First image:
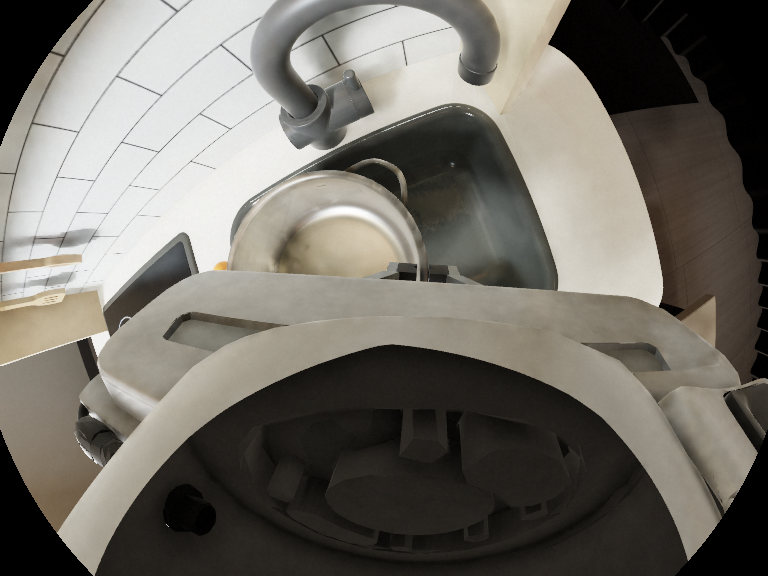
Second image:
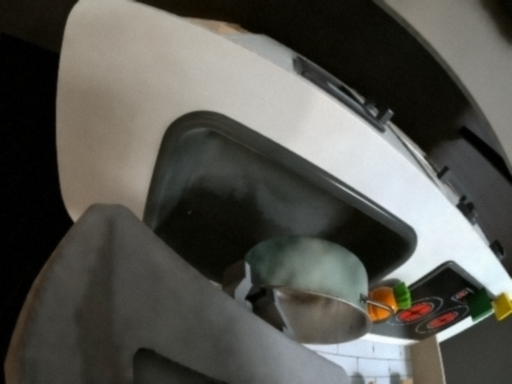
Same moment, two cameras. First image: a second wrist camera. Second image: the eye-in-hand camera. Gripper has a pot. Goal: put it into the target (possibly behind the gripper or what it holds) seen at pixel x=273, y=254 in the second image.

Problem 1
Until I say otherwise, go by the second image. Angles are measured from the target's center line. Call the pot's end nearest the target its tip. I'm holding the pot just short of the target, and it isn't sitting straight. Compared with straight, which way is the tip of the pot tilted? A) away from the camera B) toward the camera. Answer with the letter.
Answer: B

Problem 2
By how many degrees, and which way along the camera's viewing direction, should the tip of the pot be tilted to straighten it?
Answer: 2° away from the camera

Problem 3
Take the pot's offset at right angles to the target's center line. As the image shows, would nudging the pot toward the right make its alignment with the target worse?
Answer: Yes

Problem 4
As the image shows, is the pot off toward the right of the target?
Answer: Yes

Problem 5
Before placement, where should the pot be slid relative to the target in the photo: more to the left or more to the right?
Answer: It should be slid more to the left.

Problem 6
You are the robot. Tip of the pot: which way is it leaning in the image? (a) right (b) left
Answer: a

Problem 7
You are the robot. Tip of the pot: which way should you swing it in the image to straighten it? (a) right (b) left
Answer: b

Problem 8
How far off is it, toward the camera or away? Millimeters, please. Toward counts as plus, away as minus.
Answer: -11 mm

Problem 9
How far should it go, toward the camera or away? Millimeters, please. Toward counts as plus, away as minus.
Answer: +11 mm

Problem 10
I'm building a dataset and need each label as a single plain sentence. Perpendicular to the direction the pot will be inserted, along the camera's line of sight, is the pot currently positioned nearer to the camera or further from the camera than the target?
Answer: It is positioned further from the camera.
